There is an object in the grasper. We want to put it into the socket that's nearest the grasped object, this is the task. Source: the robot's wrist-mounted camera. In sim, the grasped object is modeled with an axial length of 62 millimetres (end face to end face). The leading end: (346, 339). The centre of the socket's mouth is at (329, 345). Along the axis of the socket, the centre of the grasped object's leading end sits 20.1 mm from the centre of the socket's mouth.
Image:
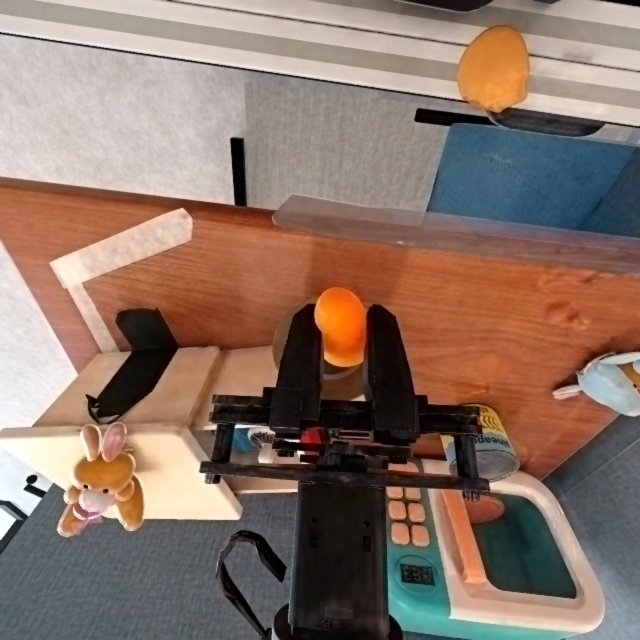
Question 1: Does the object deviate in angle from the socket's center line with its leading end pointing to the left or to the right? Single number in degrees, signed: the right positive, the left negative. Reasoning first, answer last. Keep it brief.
Leading end at (346, 339)
50 mm back along its center line: (335, 305)
If it were straight, that would be at (356, 289)
The difference has a component of 18.5 px to the left
At about 2.59 px/mm, that's 18.5 / 2.59 = 7.1 mm
Its tail end leans asin(7.1 / 50) = 8° that way, so its leading end points to the right
=> 8
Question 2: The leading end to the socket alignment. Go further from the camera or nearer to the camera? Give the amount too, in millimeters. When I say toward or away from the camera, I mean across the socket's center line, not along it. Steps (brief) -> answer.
Leading end at (346, 339), socket at (329, 345)
Gap along the axis ≈ 20.1 mm
Pushed straight in, it lands at (343, 352)
Its miss has a component of 5.0 px nearer to the camera
Scale that way ≈ 1.56 px/mm
Offset = 5.0 / 1.56 = 3.2 mm
=> 3.2 mm further
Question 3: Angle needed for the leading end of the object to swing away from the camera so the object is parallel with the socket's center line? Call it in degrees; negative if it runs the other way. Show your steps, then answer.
Leading end at (346, 339)
50 mm back along its center line: (335, 305)
If it were straight, that would be at (356, 289)
The difference has a component of 16.7 px nearer to the camera
At about 2.22 px/mm, that's 16.7 / 2.22 = 7.5 mm
Its tail end leans asin(7.5 / 50) = 9° that way, so its leading end points further from the camera
=> -9
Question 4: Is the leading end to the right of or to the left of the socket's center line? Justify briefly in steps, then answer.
Leading end at (346, 339), socket at (329, 345)
Gap along the axis ≈ 20.1 mm
Pushed straight in, it lands at (343, 352)
Its miss has a component of 14.4 px to the right
Scale that way ≈ 1.67 px/mm
Offset = 14.4 / 1.67 = 8.6 mm
=> right
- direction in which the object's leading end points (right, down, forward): [0.16, 0.32, 0.93]
